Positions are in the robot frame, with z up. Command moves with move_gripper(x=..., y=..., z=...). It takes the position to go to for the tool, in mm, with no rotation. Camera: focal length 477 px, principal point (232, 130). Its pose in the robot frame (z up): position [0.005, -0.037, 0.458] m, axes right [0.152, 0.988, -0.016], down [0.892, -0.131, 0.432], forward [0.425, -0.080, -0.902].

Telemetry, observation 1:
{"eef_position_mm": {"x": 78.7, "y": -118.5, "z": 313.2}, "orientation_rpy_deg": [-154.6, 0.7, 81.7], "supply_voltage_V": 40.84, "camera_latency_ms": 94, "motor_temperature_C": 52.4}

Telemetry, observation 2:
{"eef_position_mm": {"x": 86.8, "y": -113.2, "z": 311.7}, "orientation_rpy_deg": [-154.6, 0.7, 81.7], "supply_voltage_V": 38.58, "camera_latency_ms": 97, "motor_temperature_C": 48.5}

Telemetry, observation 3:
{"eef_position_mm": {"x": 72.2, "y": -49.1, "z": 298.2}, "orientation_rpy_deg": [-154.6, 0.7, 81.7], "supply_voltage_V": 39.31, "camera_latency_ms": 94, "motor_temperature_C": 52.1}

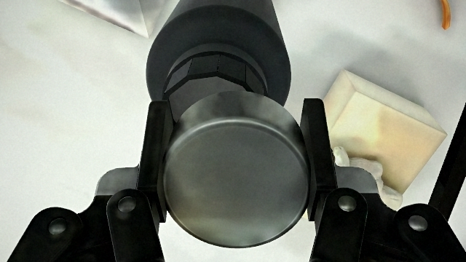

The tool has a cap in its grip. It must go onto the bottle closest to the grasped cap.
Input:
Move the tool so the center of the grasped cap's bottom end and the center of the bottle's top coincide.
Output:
move_gripper(x=66.0, y=-58.2, z=282.8)

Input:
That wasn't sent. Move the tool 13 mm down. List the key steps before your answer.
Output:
Now at {"x": 72.2, "y": -49.1, "z": 298.2}
Move by {"x": 0.0, "y": 0.0, "z": -13.0}
x: 72.2 + 0.0 = 72.2
y: -49.1 + 0.0 = -49.1
z: 298.2 - 13.0 = 285.2
Answer: move_gripper(x=72.2, y=-49.1, z=285.2)
